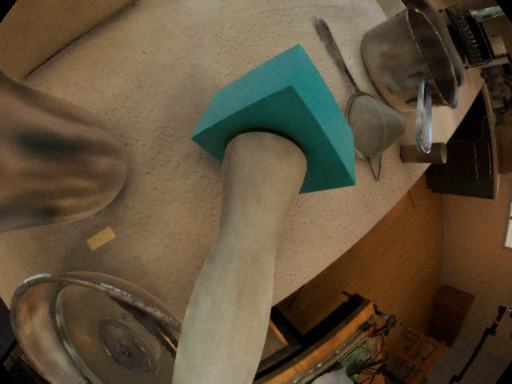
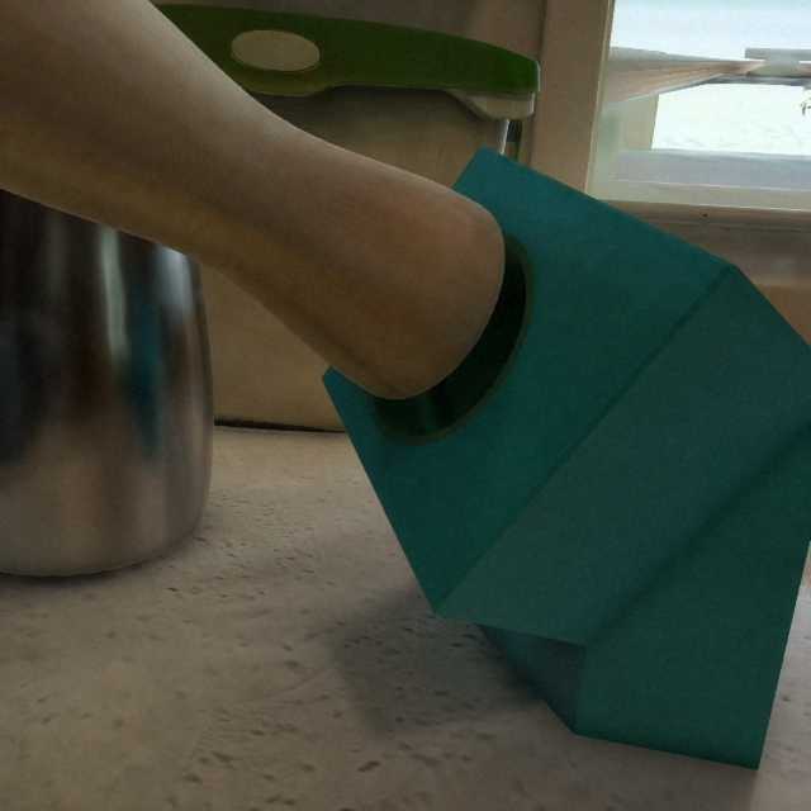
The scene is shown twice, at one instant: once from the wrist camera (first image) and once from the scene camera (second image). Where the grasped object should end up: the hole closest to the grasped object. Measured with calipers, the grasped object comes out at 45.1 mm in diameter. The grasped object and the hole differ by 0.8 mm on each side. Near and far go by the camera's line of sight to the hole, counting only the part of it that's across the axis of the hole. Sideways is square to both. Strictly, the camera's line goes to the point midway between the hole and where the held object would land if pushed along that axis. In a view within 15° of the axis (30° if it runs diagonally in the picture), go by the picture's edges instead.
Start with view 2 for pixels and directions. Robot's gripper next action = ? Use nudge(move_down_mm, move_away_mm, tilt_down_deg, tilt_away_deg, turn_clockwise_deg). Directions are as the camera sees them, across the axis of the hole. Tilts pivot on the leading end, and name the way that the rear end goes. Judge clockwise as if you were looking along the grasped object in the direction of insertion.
nudge(4.3, -2.3, -1, 0, 0)
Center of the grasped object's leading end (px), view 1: [266, 156]
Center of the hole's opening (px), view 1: [266, 155]
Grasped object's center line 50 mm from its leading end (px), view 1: [244, 245]
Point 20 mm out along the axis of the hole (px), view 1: [258, 185]
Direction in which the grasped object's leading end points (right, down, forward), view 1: [0.22, -0.87, 0.43]
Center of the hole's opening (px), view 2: [439, 334]
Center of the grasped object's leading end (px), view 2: [431, 306]
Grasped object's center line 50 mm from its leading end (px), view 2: [218, 179]
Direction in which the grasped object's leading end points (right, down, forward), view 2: [0.74, 0.33, 0.58]
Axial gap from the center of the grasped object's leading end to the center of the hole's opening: 4.1 mm
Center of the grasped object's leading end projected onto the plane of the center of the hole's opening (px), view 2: [444, 314]
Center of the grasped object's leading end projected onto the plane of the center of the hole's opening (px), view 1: [268, 151]
